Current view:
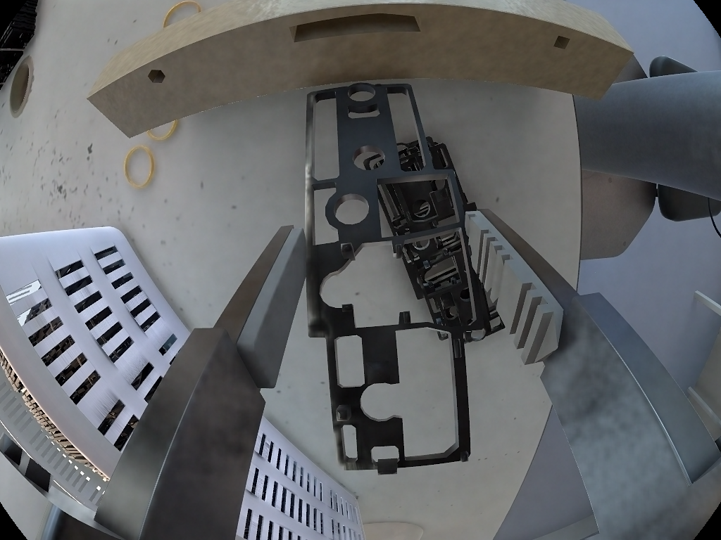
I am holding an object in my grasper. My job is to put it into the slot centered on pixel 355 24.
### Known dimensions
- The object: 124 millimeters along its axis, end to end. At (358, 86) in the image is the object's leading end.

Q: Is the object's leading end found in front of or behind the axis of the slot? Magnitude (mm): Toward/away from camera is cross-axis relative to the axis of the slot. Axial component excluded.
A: behind, 27 mm

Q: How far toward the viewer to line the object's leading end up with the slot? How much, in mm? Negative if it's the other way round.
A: 27

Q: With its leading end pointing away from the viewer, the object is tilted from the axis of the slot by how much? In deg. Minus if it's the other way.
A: 2

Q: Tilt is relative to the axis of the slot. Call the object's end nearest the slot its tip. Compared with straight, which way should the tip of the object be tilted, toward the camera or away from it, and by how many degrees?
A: Toward the camera, 2°

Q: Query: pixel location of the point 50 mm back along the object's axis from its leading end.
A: (371, 196)

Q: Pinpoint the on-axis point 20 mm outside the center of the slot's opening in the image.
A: (359, 56)

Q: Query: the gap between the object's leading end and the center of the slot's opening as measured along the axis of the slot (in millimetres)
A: 3 mm

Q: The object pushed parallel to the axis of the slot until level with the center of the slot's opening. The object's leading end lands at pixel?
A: (358, 81)

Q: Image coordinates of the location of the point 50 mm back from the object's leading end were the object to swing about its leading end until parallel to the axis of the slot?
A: (367, 199)

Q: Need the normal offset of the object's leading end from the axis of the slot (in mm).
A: 27 mm
